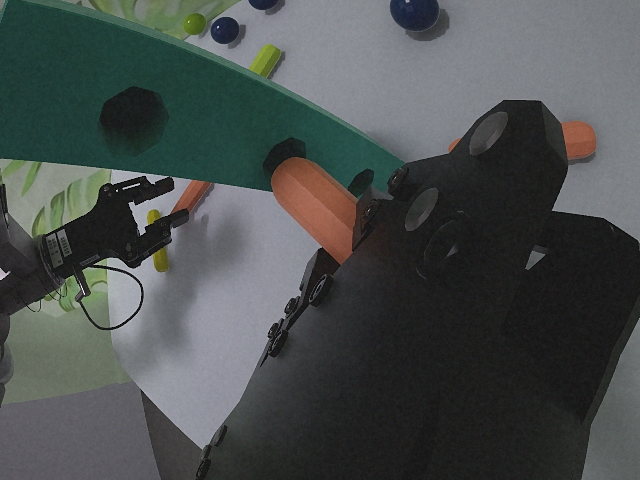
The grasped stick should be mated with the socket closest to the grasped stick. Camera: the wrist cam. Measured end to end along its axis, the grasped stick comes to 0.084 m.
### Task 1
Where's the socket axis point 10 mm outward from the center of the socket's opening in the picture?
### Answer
(299, 174)
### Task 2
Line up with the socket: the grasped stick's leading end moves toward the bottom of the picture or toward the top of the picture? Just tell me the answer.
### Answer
up
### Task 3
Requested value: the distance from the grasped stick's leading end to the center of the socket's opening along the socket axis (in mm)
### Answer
6.9
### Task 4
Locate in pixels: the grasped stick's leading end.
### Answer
(284, 171)
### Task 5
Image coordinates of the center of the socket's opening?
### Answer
(285, 160)
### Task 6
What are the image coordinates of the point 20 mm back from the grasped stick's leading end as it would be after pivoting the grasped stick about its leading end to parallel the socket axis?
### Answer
(317, 203)
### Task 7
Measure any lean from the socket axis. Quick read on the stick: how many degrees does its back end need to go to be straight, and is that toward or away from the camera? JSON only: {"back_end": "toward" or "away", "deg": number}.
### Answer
{"back_end": "toward", "deg": 11.3}
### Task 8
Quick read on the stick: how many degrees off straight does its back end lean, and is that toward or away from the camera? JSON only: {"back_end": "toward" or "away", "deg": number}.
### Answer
{"back_end": "away", "deg": 11.3}
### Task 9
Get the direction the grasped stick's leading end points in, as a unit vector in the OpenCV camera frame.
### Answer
[-0.69, -0.67, 0.26]
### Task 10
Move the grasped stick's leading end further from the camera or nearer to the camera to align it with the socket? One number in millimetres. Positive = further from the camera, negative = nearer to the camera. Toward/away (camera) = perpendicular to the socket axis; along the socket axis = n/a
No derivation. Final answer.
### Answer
+3.7
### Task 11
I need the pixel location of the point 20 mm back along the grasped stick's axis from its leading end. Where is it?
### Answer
(322, 206)
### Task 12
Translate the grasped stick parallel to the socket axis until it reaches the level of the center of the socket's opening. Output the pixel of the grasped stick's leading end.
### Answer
(275, 162)
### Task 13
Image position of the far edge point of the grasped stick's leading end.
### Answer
(291, 178)
